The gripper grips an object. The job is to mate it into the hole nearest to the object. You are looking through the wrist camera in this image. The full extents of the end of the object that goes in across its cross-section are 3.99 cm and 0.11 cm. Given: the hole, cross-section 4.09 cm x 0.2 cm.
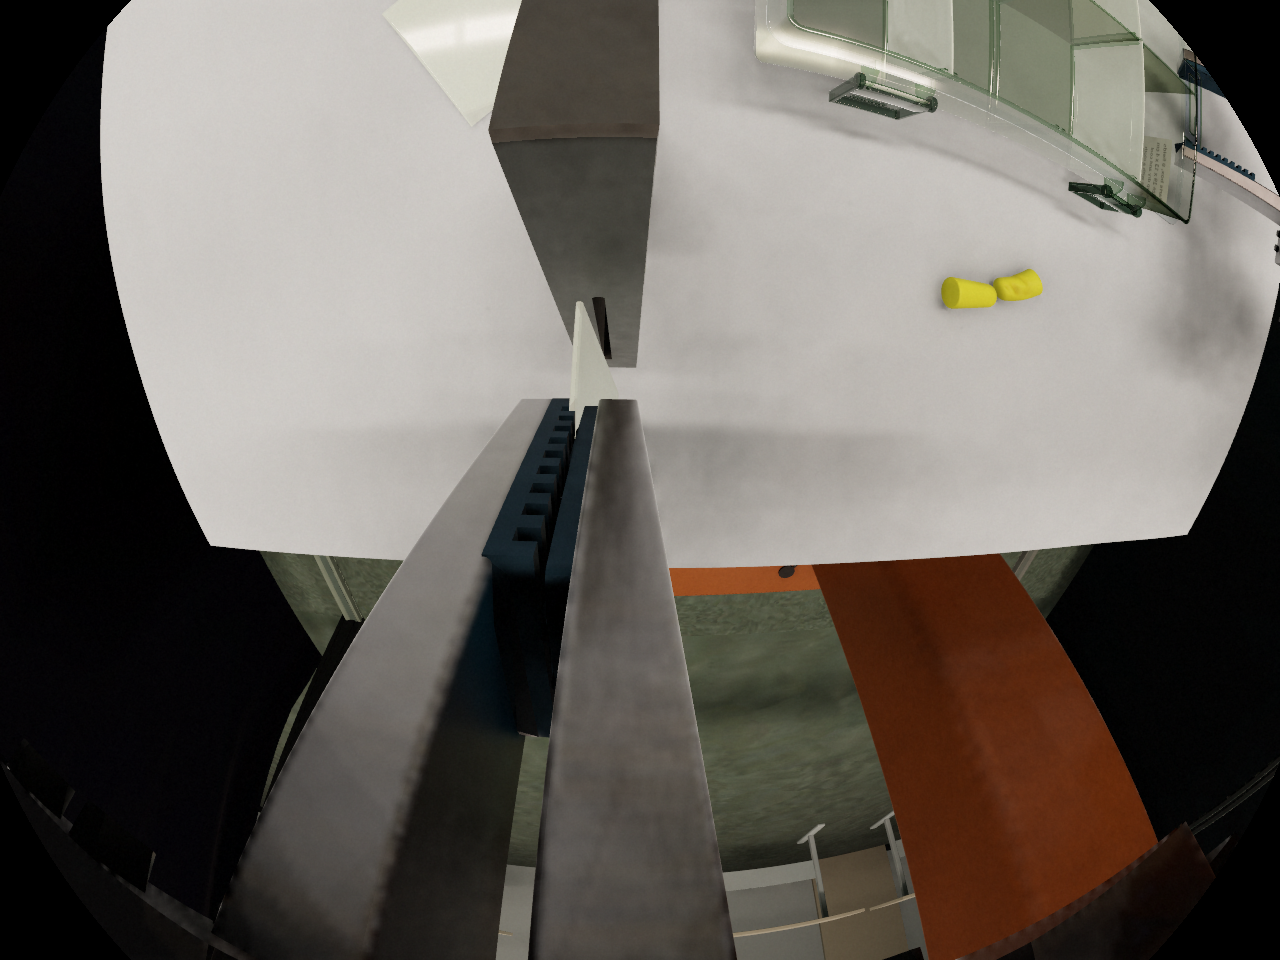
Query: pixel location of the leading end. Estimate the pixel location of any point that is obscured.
(601, 352)
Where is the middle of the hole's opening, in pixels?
(603, 334)
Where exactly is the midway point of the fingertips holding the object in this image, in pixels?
(578, 471)
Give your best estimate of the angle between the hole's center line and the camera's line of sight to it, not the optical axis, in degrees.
73
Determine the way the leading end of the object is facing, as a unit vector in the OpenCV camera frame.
[0.01, -0.99, 0.15]
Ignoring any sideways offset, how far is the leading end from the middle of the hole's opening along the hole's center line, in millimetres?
5.1 mm
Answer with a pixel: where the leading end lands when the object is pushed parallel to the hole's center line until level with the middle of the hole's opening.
(602, 327)
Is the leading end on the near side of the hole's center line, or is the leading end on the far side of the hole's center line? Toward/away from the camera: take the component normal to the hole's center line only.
Near side
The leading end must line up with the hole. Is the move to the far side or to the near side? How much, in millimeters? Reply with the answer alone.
4.5 mm to the far side
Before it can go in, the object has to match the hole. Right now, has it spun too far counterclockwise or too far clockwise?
counterclockwise
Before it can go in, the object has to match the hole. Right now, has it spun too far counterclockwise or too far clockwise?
counterclockwise
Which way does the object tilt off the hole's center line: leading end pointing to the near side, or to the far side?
Far side
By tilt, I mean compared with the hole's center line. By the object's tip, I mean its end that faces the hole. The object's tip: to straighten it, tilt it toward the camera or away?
Toward, by 9°.
